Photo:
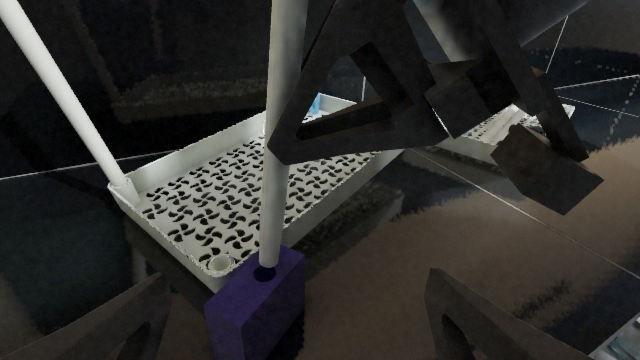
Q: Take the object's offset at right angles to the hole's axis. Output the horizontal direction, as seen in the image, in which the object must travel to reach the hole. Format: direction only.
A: left
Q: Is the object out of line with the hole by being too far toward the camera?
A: No
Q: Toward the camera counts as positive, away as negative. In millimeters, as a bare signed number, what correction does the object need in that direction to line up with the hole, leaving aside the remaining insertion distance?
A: 2.3
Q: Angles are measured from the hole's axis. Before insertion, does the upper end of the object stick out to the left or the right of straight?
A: right
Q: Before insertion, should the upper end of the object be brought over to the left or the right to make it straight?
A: left
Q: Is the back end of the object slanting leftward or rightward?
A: It slants rightward.
